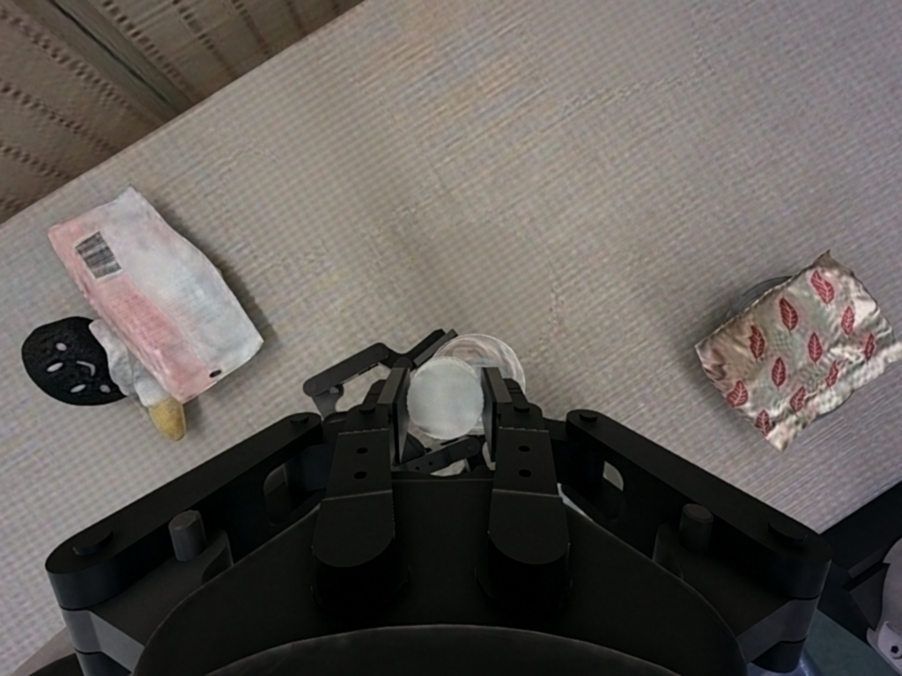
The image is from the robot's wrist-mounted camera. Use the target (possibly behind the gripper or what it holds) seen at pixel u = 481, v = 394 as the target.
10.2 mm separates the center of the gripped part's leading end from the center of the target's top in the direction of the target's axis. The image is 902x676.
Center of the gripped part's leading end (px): (445,392)
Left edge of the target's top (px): (454,394)
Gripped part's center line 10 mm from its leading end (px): (445,398)
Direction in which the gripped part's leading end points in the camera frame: [0.01, -0.09, 1.00]
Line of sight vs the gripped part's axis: 13°
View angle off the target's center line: 9°
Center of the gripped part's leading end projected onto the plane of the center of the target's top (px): (445,389)
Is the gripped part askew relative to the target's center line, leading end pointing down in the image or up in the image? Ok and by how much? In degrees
6° up
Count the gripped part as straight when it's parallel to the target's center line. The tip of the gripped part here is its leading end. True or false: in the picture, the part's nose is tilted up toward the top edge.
True
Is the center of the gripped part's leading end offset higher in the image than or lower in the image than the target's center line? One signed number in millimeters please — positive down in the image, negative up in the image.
-2.1
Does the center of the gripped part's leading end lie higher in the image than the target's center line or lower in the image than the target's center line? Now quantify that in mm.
2.1 mm higher
